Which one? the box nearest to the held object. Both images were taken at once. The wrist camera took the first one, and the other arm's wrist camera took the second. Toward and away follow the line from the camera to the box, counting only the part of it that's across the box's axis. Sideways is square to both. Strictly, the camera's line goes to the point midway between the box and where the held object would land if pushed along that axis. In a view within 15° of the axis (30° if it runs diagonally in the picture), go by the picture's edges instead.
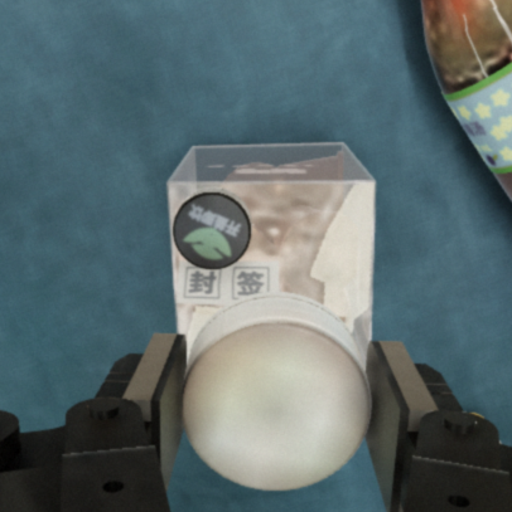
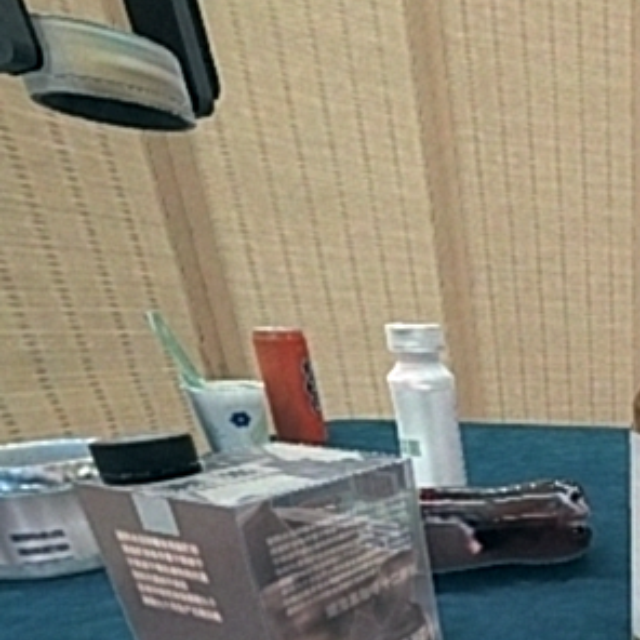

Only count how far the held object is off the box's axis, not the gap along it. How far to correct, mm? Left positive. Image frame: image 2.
-11.1 mm
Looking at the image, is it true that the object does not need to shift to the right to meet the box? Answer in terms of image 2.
No
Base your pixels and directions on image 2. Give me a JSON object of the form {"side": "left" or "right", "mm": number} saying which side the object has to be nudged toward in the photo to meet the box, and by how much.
{"side": "right", "mm": 11.1}
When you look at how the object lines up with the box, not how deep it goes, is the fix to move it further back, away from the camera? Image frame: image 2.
No
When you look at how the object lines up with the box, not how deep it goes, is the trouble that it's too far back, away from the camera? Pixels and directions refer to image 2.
Yes
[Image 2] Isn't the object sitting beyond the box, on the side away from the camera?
Yes
